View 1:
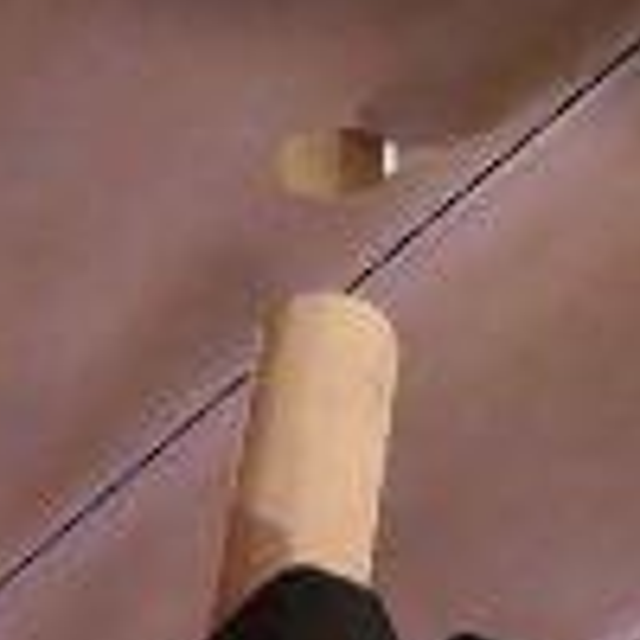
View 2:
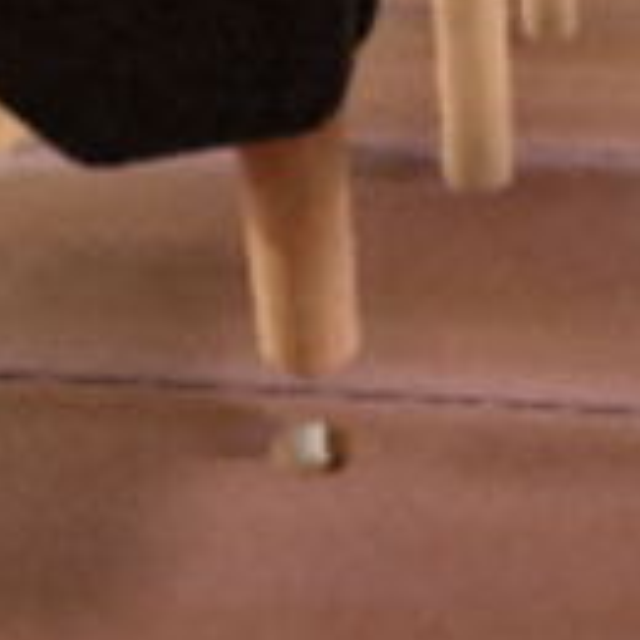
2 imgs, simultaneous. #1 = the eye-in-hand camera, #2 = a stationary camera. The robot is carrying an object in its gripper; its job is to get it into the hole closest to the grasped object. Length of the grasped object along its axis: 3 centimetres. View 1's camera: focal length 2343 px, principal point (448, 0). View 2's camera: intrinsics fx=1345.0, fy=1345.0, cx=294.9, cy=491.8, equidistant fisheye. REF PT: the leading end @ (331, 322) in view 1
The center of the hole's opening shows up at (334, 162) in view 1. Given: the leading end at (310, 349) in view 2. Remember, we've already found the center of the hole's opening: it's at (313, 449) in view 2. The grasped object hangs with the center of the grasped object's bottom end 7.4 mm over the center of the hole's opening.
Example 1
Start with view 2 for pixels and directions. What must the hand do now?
Tilt the object's back end 11° away from the camera, pivoting on its leading end. Then guide it straight in.
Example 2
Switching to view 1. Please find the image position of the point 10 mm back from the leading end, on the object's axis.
(295, 548)
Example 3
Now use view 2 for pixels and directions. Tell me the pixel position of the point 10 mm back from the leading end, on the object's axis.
(297, 212)
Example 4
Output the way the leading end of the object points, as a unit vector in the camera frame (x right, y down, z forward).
[0.08, 0.66, 0.75]
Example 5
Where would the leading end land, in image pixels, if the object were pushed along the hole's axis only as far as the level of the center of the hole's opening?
(321, 452)
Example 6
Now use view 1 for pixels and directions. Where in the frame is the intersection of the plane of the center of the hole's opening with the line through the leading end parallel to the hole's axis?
(320, 168)
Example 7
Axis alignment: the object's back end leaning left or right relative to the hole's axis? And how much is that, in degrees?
left, 11°
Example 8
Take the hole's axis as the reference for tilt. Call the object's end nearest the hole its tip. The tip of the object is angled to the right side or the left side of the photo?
It is angled to the right side.
